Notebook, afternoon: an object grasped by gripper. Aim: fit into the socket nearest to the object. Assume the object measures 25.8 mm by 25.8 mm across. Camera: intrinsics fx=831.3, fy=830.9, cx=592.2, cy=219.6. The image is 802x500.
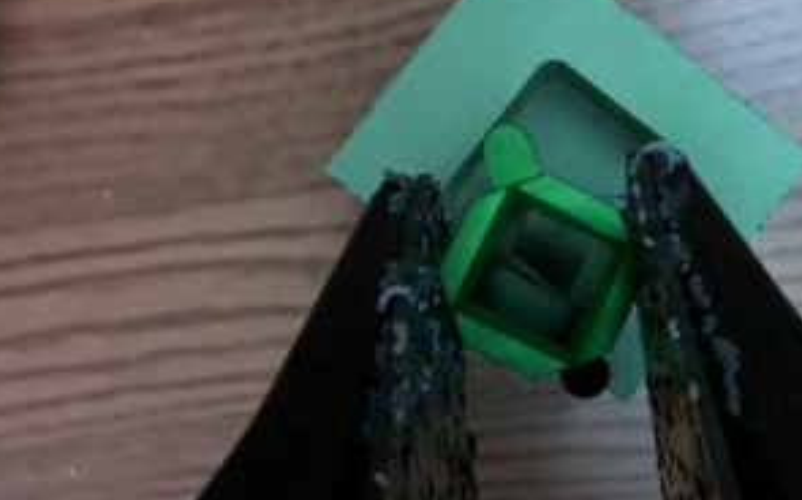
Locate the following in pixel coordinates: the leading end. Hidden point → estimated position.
[550, 250]

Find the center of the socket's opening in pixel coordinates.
[567, 184]

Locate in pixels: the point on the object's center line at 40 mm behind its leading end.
[542, 271]

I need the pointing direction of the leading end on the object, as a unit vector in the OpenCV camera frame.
[-0.03, -0.01, 1.00]

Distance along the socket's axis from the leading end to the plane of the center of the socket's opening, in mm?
Hard to tell when looking along the axis: roughly 0 to 11 mm. A look from the side would settle it.

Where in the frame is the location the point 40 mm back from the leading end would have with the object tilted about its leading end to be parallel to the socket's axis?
[546, 262]

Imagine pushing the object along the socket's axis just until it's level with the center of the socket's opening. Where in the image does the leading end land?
[550, 250]

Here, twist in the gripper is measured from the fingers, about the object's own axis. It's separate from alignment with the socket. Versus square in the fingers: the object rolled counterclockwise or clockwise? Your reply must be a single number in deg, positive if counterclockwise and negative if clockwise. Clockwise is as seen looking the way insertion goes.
-32.4

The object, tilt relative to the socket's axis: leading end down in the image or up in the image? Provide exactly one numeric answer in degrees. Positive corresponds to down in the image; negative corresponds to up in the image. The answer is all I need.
-1.3

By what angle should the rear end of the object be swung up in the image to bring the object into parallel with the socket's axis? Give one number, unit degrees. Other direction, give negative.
+1.3

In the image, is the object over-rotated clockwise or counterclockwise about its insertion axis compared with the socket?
counterclockwise

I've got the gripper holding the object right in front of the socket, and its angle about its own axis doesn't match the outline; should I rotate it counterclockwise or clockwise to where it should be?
Rotate it 11.8° clockwise.

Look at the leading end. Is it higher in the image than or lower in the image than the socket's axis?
lower

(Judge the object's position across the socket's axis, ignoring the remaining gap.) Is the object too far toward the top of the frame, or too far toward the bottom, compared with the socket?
Too far toward the bottom

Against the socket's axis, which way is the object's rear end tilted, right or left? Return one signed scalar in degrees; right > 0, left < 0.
-0.5

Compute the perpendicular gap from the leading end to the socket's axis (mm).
10.3 mm
